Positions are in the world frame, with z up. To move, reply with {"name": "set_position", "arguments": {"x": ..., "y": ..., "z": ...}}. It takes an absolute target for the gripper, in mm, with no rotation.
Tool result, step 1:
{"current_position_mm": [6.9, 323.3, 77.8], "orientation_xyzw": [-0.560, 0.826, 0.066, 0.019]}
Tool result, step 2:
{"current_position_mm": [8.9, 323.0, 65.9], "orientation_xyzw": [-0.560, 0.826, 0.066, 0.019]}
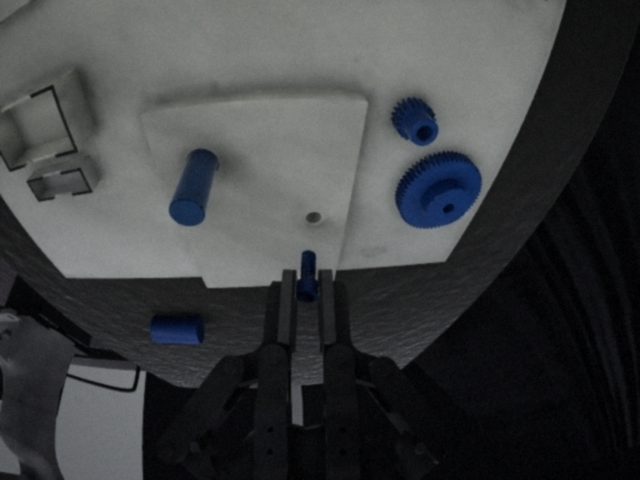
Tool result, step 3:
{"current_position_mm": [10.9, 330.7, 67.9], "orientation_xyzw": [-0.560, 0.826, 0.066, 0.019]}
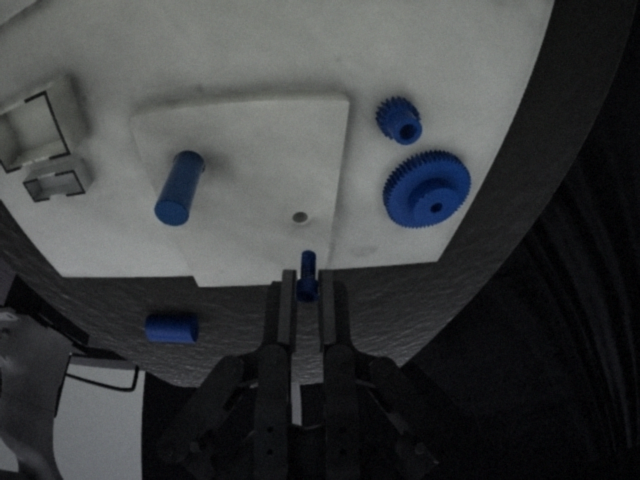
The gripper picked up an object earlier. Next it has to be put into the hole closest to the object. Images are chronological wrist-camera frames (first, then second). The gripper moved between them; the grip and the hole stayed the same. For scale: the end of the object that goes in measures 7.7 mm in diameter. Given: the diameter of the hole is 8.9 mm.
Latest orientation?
[-0.560, 0.826, 0.066, 0.019]
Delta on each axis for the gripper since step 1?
[4.0, 7.4, -9.9]
